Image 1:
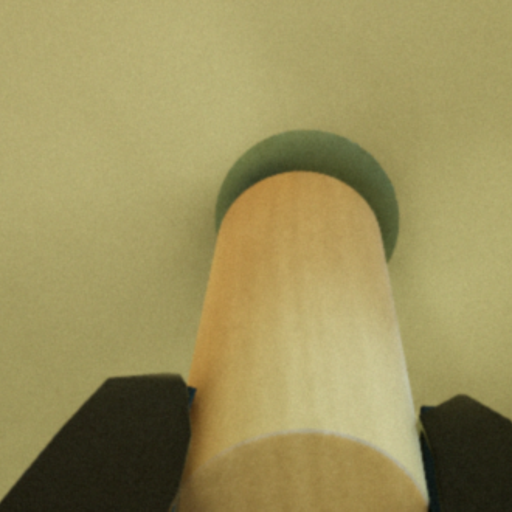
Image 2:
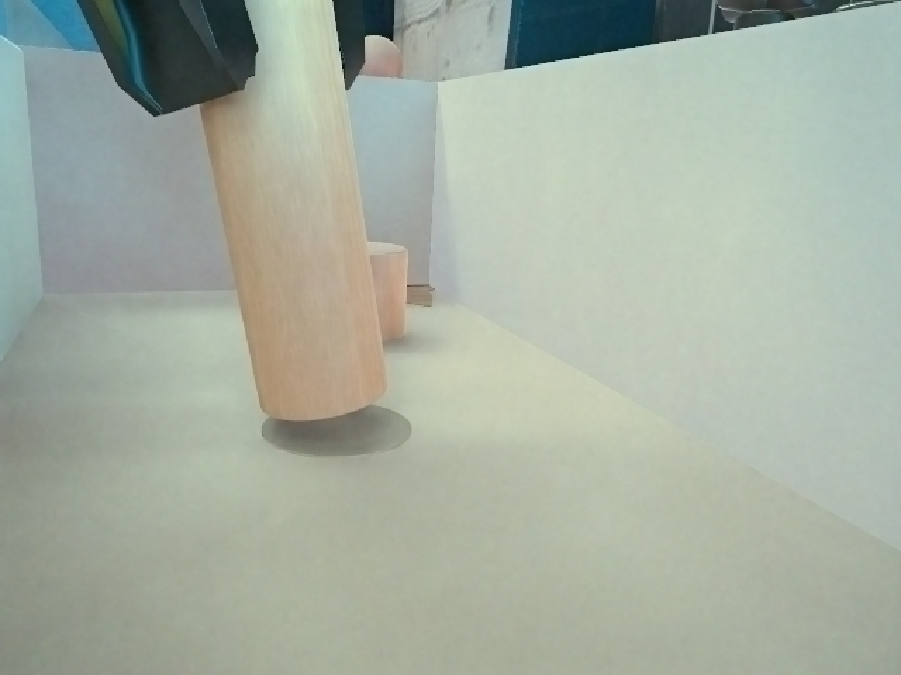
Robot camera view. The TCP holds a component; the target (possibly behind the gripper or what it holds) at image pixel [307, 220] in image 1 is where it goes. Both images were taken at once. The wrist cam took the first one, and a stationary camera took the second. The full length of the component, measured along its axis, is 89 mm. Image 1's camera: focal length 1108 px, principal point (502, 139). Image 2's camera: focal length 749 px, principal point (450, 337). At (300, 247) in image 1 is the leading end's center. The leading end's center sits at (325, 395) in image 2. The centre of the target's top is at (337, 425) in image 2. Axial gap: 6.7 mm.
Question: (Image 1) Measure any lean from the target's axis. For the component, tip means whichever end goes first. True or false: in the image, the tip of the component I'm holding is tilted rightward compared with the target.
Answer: False
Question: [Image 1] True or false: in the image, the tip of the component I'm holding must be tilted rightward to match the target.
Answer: True
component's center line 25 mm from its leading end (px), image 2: (306, 289)
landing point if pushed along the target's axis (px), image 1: (304, 239)
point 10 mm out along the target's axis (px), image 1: (301, 232)
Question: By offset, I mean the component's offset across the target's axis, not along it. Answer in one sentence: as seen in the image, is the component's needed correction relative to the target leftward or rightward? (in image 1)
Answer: Its needed correction is rightward.
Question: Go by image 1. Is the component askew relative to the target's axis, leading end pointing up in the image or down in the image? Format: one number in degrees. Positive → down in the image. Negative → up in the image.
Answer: -8
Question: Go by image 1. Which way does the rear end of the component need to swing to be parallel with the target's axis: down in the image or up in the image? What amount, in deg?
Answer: 8 deg up
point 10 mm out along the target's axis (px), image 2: (338, 384)
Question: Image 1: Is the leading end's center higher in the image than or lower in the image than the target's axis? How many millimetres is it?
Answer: 3.6 mm lower
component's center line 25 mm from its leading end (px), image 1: (300, 304)
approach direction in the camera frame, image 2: [-0.05, 0.97, 0.25]
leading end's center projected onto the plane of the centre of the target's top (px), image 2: (324, 422)
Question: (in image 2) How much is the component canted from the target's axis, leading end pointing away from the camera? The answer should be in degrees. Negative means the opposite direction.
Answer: 2
